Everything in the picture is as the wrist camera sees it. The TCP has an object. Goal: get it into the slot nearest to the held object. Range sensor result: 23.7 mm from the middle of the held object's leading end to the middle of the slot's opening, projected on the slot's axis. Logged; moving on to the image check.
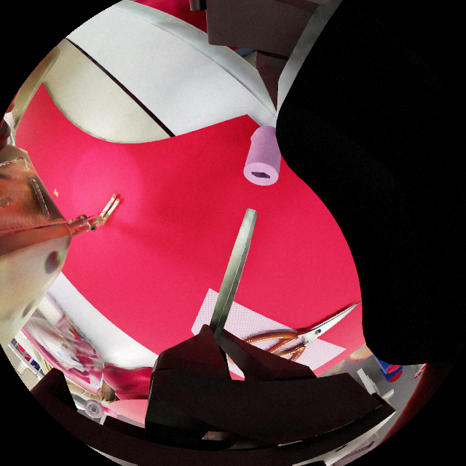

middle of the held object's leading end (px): (252, 209)
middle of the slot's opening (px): (260, 175)
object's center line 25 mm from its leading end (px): (241, 249)
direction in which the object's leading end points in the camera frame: [0.29, -0.95, 0.07]
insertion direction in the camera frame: [0.24, -0.91, 0.33]
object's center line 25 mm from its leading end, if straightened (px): (243, 248)
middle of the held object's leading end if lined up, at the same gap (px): (253, 205)
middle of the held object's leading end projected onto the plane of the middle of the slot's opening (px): (259, 179)
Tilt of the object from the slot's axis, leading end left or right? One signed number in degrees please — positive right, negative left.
4
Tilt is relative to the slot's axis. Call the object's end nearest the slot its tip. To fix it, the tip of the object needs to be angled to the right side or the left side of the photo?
It needs to be angled to the left side.
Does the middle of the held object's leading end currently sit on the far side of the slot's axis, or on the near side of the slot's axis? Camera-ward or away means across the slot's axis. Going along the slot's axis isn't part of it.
far side
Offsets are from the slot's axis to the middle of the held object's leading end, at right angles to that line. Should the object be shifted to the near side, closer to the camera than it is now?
Yes
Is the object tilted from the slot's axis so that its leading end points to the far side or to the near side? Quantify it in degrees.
15 degrees to the near side
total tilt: 15 degrees
